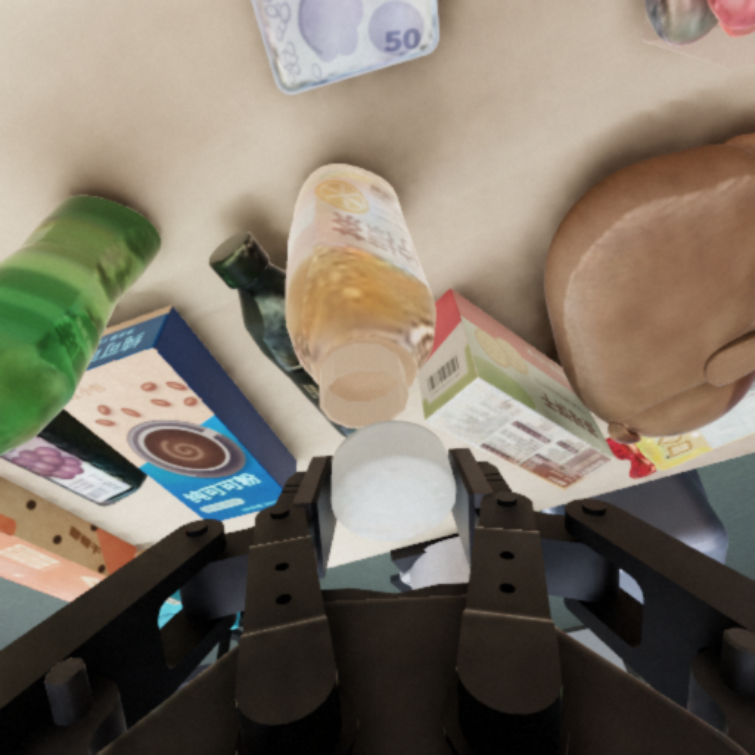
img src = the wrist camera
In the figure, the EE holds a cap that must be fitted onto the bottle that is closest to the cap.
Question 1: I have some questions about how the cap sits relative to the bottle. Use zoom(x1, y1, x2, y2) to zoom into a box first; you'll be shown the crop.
zoom(230, 310, 500, 580)
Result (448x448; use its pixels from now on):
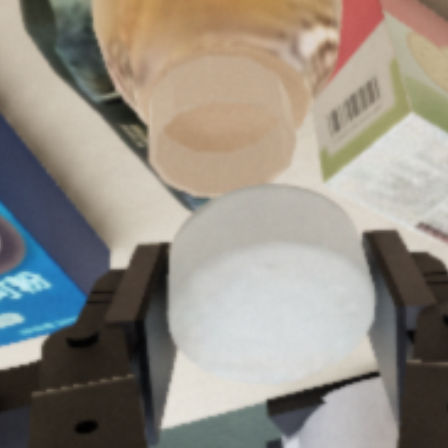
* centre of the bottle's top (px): (222, 151)
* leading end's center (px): (264, 256)
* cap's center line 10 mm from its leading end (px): (269, 293)
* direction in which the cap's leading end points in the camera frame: [-0.07, -0.55, 0.83]
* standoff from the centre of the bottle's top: 25.7 mm
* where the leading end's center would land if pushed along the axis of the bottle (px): (254, 162)
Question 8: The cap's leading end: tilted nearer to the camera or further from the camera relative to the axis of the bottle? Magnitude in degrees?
further, 10°
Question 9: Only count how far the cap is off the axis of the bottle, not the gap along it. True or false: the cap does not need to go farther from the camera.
True
